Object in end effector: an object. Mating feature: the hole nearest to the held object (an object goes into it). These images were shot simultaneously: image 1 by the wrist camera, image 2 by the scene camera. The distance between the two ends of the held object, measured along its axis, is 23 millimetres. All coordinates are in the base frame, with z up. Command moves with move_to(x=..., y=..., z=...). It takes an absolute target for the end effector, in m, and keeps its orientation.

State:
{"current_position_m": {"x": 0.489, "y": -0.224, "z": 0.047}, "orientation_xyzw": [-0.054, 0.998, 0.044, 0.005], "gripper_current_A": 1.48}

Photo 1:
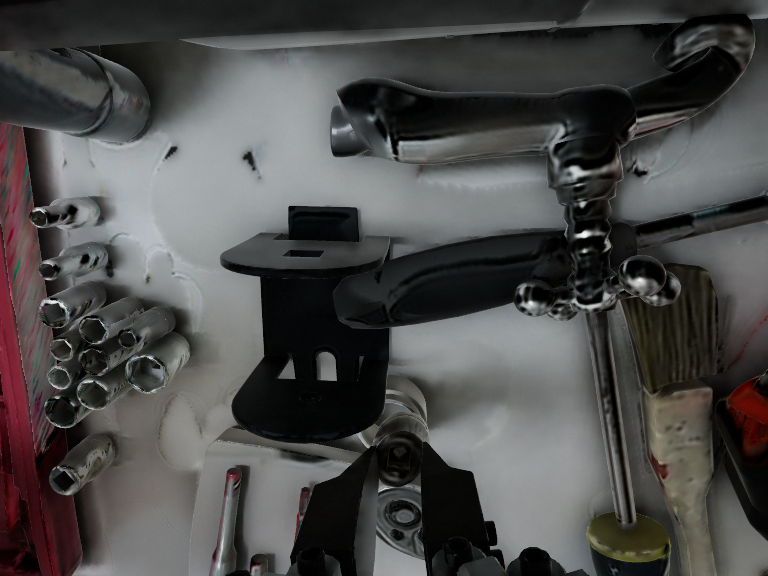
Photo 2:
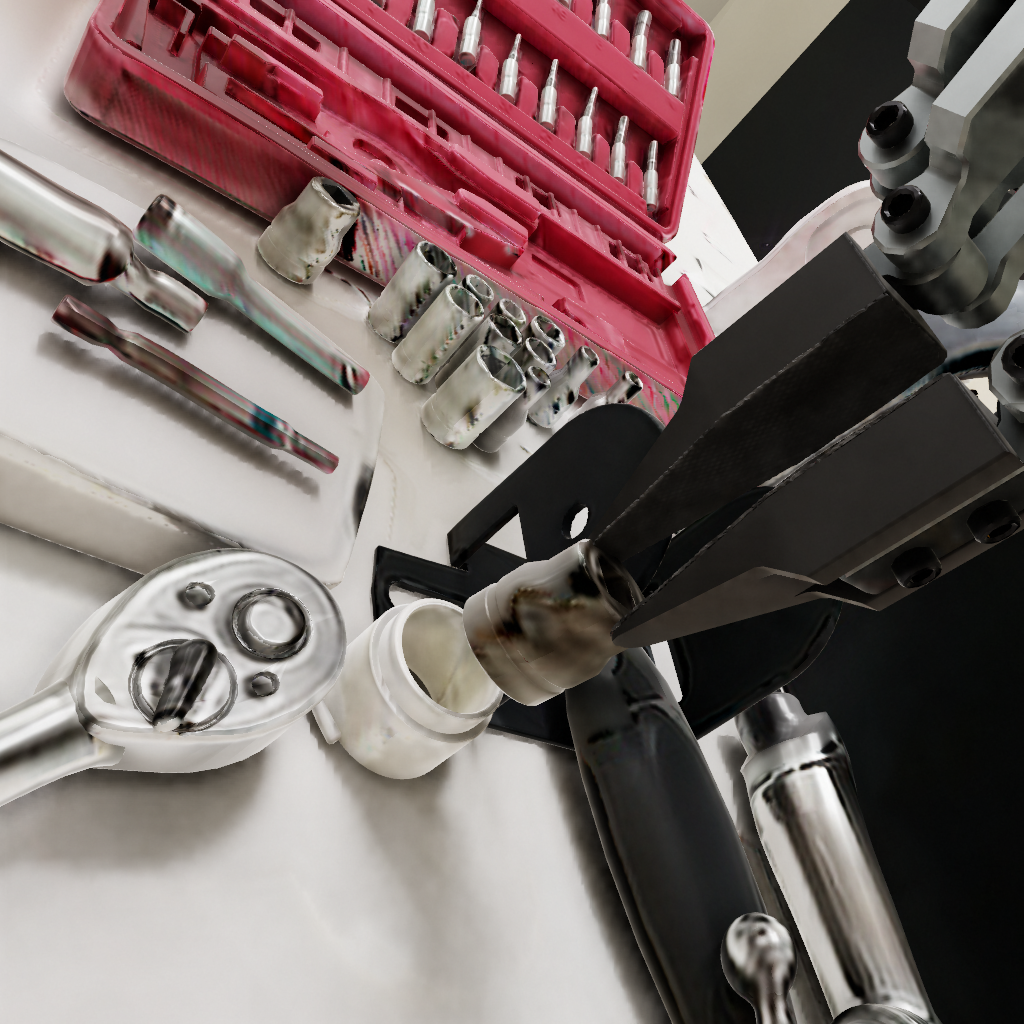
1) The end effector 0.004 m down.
move_to(x=0.489, y=-0.224, z=0.043)

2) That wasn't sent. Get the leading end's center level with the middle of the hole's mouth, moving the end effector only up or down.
move_to(x=0.489, y=-0.224, z=0.036)
